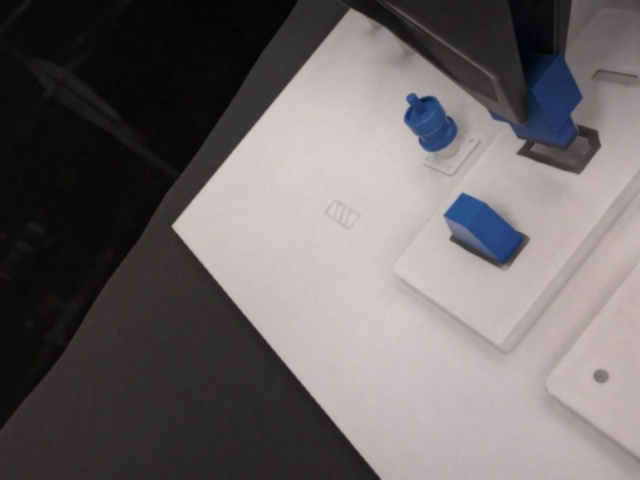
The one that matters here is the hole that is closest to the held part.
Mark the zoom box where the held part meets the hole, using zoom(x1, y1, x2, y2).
zoom(460, 80, 630, 250)
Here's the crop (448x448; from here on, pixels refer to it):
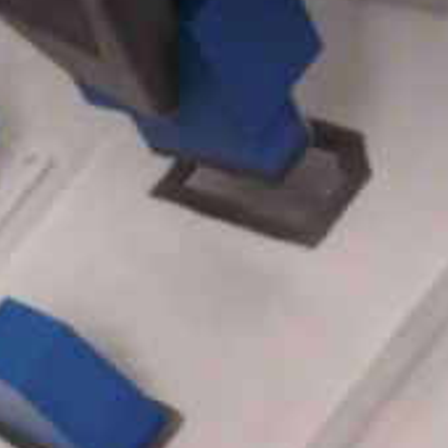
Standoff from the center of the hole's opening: 16.5 mm
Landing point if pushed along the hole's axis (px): [285, 232]
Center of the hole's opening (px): [266, 170]
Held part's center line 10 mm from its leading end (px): [200, 79]
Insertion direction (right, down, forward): [0.59, 0.50, 0.63]
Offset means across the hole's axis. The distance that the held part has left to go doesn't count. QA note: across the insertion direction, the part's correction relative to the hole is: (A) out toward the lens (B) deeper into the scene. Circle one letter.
B
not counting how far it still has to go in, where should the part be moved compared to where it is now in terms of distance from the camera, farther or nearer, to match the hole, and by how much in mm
farther, 9.9 mm
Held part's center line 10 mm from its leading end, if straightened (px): [202, 80]
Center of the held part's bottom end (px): [235, 141]
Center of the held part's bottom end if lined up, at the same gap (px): [218, 79]
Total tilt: 2.0 deg
